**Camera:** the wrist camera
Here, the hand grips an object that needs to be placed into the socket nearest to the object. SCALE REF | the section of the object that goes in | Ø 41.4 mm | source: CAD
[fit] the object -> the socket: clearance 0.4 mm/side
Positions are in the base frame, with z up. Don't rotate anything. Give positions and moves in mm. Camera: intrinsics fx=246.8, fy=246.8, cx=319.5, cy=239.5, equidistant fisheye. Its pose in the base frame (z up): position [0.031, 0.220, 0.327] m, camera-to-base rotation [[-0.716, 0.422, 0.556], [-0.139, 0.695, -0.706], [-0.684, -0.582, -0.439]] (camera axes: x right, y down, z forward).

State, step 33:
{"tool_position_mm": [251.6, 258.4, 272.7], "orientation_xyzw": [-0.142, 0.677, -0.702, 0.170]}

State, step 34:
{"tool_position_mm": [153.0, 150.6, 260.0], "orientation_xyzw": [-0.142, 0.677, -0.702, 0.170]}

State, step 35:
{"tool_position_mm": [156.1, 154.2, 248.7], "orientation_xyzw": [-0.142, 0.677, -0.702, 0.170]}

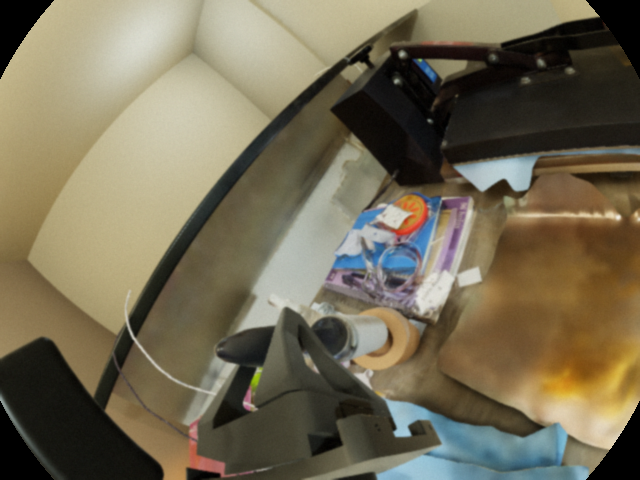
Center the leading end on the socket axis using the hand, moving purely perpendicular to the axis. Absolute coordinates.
[155.3, 162.3, 242.9]
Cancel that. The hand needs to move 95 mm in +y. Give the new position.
[156.1, 249.2, 248.7]
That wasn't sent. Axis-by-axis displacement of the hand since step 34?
[3.1, 3.6, -11.3]
